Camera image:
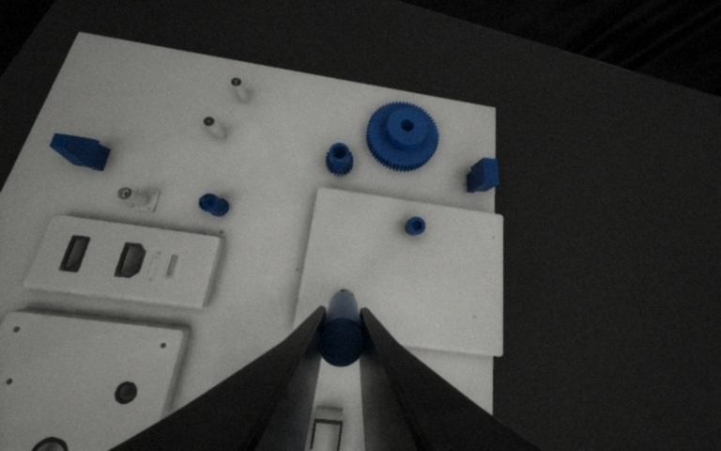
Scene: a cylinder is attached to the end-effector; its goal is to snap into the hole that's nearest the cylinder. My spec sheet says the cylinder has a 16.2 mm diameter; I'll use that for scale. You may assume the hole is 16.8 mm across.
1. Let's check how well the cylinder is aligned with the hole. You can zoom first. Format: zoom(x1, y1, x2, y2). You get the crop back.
zoom(280, 260, 390, 370)
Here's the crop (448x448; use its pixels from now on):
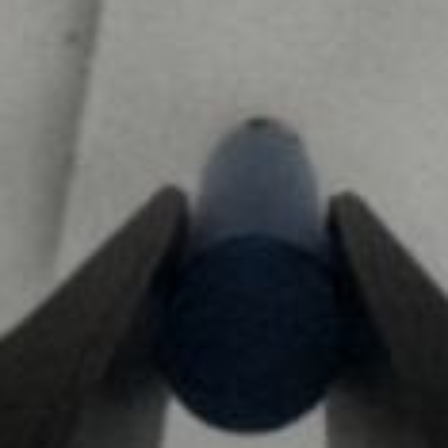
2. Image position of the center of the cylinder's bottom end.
(258, 185)
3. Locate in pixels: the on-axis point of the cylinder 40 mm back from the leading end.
(254, 291)
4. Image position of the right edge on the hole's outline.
(307, 168)
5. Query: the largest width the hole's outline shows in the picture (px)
102 px
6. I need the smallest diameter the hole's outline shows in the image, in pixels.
97 px
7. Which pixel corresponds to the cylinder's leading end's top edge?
(259, 126)
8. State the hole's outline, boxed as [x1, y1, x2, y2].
[210, 118, 307, 220]
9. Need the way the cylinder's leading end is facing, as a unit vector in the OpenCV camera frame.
[-0.07, 0.12, 0.99]
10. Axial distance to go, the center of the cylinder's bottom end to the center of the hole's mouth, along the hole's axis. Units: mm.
Hard to tell from nearly end-on: roughly 26 to 43 mm. A look from the side would settle it.
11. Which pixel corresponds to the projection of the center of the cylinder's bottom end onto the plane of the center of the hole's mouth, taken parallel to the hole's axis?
(258, 155)
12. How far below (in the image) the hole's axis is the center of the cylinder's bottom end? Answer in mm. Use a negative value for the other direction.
-2.1
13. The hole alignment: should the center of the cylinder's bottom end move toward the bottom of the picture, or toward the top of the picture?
Down
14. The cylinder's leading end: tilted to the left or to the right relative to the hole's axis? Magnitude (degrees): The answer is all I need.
Right, 1 deg
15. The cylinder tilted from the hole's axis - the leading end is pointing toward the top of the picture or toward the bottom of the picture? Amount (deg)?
Up, 4 deg
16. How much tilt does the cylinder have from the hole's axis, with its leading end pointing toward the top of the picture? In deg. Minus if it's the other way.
4
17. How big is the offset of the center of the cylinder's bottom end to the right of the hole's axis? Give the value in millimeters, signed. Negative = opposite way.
-0.1
